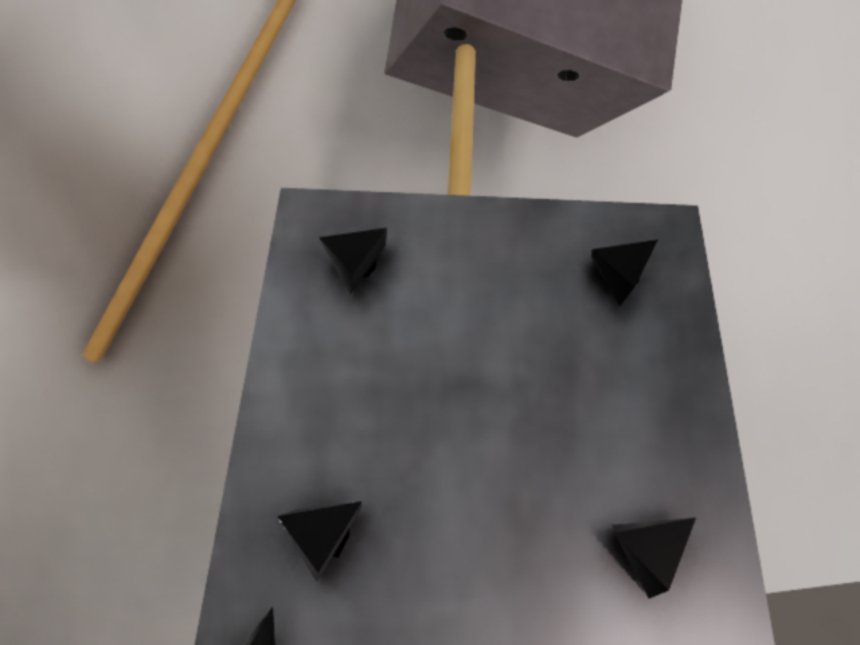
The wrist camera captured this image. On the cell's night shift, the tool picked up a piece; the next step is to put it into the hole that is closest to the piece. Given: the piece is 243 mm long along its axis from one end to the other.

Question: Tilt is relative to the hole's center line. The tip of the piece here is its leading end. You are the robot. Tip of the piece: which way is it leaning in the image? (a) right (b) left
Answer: b
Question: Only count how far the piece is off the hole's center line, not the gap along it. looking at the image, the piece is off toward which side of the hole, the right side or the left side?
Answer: the right side
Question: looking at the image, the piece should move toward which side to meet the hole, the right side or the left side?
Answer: the left side
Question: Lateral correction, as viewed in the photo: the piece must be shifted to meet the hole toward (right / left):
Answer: Left
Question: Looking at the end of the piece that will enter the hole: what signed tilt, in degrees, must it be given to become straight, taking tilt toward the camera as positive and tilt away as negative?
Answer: 6°
